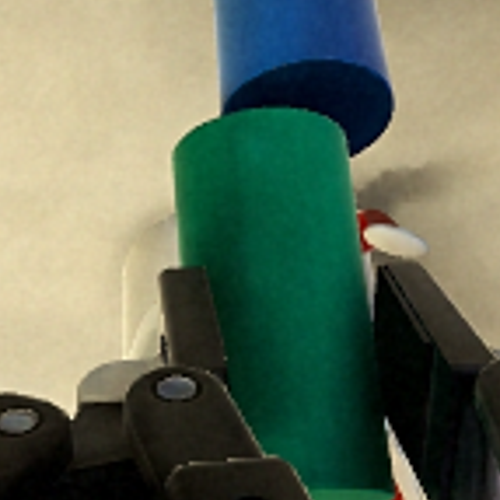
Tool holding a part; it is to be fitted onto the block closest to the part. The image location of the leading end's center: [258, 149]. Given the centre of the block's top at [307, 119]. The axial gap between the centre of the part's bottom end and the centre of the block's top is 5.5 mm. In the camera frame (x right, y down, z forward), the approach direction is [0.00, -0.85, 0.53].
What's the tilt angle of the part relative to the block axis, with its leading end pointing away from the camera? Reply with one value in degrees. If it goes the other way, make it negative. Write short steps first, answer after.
Leading end at [258, 149]
50 mm back along its center line: [288, 437]
If it were straight, that would be at [282, 417]
The difference has a component of 26.4 px further from the camera
At about 2.71 px/mm, that's 26.4 / 2.71 = 9.7 mm
Its back end leans asin(9.7 / 50) = 11° that way, so its leading end points nearer to the camera
Final answer: -11
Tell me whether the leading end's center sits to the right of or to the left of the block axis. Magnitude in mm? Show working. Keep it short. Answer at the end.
Leading end at [258, 149], block at [307, 119]
Gap along the axis ≈ 5.5 mm
Pushed straight on, it lands at [255, 124]
Its miss has a component of 51.7 px to the left
Scale that way ≈ 5.86 px/mm
Offset = 51.7 / 5.86 = 8.8 mm
Final answer: 8.8 mm left
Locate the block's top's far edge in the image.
[311, 171]
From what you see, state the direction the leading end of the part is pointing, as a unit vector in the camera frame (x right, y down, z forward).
[-0.05, -0.93, 0.35]
